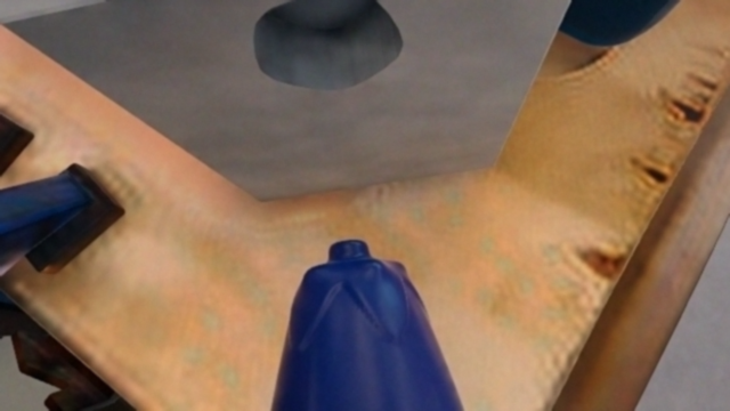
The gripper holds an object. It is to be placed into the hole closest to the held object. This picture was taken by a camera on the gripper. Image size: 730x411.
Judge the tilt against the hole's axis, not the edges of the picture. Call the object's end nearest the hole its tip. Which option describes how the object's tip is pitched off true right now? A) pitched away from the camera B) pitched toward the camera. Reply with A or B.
B
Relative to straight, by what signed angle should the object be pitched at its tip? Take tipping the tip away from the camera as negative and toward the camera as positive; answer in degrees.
-2.7°
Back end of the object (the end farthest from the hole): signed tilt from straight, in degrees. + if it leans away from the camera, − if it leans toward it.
2.7°
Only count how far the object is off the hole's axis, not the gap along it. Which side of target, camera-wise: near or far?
Far.
